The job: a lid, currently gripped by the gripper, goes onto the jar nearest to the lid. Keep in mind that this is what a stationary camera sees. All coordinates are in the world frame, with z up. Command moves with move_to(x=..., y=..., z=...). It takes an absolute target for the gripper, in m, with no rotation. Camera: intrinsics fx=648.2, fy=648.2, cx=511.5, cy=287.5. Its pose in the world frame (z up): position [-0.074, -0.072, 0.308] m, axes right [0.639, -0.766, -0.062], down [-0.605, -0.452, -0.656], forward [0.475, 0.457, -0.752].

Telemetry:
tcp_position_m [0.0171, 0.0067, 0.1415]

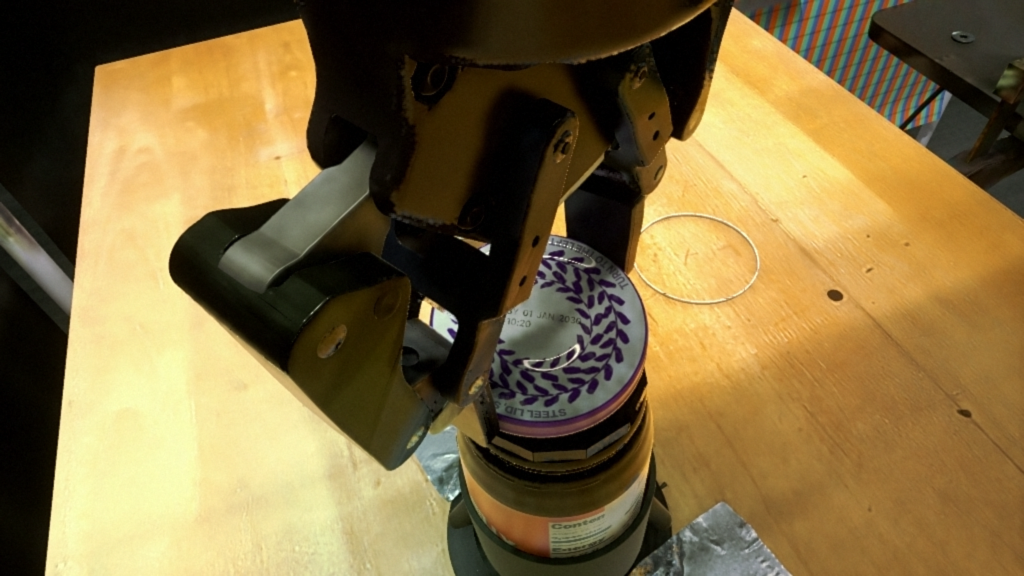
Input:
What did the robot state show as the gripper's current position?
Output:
[0.0171, 0.0067, 0.1415]
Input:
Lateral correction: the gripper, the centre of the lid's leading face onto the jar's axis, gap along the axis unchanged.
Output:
move_to(x=0.0177, y=0.0020, z=0.1415)
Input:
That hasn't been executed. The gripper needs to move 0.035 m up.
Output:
move_to(x=0.0171, y=0.0067, z=0.1765)
